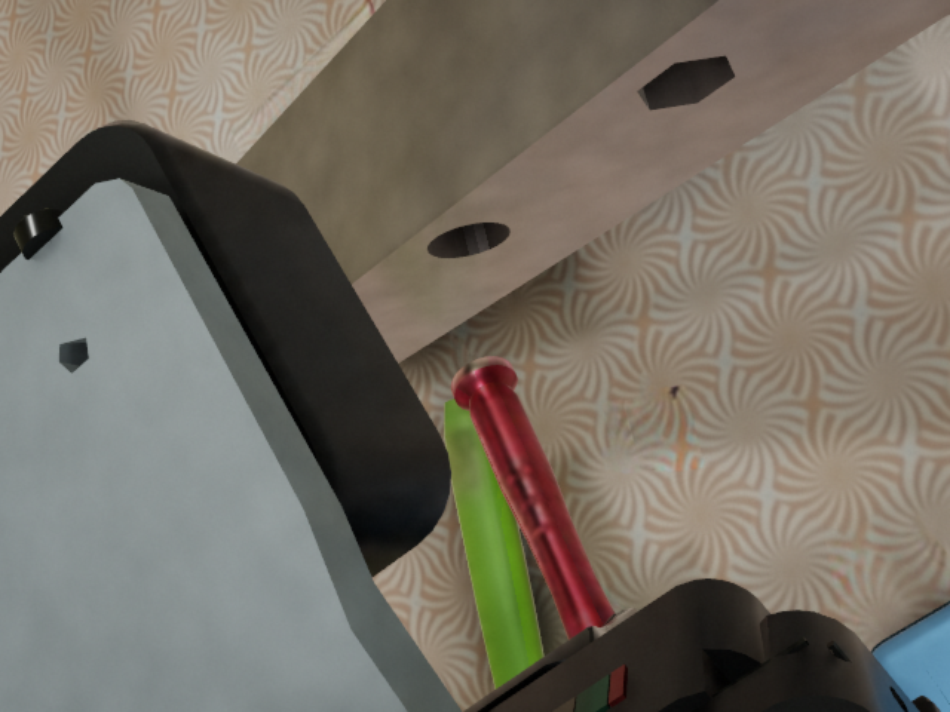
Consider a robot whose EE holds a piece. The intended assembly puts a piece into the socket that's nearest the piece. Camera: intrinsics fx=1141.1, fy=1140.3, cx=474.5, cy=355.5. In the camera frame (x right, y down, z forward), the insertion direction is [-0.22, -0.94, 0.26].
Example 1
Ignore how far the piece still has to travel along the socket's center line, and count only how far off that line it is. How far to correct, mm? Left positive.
-4.2 mm

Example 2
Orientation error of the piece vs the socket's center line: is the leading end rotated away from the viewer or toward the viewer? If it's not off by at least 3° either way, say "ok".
away

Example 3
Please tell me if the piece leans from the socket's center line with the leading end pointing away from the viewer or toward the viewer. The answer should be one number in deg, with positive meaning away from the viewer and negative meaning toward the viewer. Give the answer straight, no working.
25.5

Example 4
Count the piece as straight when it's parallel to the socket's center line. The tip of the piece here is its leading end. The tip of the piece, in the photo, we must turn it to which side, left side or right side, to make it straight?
right

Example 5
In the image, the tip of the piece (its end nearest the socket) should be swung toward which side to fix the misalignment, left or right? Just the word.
right

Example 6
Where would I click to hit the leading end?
(480, 376)

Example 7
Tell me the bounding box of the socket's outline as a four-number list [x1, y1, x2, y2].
[427, 222, 510, 258]

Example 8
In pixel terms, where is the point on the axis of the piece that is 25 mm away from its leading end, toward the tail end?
(522, 469)

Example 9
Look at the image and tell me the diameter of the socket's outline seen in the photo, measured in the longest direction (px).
85 px

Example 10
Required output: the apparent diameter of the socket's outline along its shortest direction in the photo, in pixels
30 px

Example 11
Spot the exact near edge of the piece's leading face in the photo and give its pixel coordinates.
(473, 356)

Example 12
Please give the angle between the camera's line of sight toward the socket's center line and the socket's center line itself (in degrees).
69.2°

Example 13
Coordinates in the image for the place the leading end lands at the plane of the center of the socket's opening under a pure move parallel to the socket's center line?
(449, 242)

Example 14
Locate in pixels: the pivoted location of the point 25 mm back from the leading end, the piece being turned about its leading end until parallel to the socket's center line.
(508, 495)
